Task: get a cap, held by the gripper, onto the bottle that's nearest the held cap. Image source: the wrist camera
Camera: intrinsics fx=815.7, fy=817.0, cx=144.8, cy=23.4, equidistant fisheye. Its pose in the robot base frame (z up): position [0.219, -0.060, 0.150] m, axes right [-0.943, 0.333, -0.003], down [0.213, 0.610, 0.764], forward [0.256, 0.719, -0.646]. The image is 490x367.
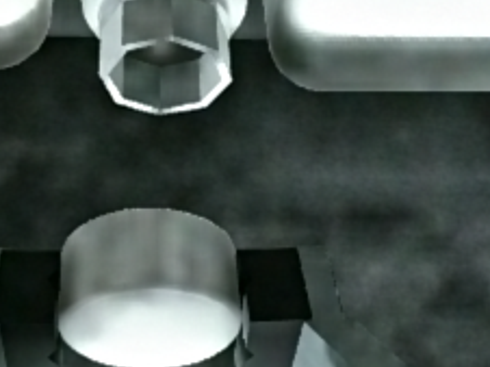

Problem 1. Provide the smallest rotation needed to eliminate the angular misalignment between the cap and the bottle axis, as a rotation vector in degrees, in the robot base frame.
[-9, 4, 0]
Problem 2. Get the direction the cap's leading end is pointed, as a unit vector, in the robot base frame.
[0.06, 0.15, -0.99]
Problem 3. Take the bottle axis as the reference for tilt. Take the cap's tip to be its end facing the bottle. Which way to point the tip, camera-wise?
Toward the camera.
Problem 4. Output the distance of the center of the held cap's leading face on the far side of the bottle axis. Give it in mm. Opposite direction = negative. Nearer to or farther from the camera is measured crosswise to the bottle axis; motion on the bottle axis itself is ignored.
7
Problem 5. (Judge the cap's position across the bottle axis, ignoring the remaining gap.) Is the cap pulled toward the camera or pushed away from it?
pushed
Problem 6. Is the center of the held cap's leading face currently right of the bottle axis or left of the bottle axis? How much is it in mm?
left, 3 mm
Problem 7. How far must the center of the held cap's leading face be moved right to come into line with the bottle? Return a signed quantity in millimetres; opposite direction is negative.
3
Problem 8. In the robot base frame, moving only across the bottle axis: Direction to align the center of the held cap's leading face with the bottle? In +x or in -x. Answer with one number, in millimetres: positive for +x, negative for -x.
-5
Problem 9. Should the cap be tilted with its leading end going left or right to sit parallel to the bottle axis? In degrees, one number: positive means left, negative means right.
-1
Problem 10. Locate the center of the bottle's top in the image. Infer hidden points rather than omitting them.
(165,77)
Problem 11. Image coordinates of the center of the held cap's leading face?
(148,258)
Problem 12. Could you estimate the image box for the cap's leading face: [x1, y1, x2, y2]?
[61, 207, 235, 301]
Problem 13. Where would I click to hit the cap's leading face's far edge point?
(149,301)
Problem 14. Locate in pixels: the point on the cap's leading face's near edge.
(147,206)
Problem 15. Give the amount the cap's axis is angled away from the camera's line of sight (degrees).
57°
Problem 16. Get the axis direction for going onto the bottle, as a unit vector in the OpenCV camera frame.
[0.00, -0.76, 0.65]
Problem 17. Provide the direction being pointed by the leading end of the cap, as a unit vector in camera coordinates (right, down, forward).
[-0.01, -0.65, 0.76]
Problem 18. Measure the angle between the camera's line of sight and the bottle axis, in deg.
54°
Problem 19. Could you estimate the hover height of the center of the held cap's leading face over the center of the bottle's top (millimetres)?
33 mm
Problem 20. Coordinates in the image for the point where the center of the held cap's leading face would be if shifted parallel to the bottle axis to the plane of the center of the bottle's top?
(148,99)
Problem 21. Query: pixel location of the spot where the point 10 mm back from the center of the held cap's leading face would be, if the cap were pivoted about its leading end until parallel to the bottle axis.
(148,313)
